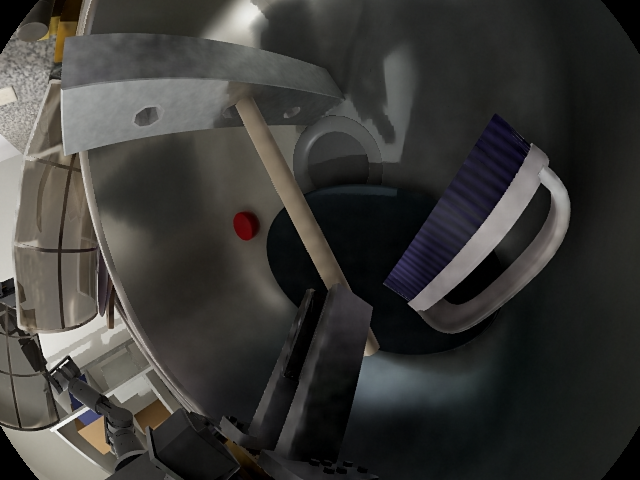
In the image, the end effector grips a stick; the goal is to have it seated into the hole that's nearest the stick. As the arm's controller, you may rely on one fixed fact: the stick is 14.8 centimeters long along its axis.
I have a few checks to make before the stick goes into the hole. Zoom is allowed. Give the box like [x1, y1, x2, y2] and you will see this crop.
[200, 70, 300, 170]
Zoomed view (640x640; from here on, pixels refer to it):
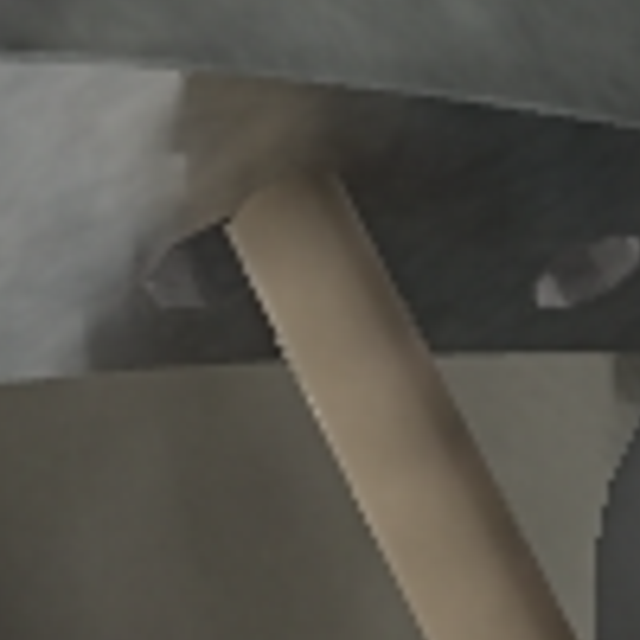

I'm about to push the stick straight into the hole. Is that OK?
Not yet. Shift the stick 7.1 mm left and 3.9 mm farther from the camera. Then guide it straight in.
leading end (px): [285, 212]
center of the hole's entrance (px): [217, 262]
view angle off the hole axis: 59 degrees
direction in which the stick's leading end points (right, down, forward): [-0.45, -0.89, -0.05]
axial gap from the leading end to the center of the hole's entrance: 0.9 mm
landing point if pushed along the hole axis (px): [281, 204]
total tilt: 0 degrees
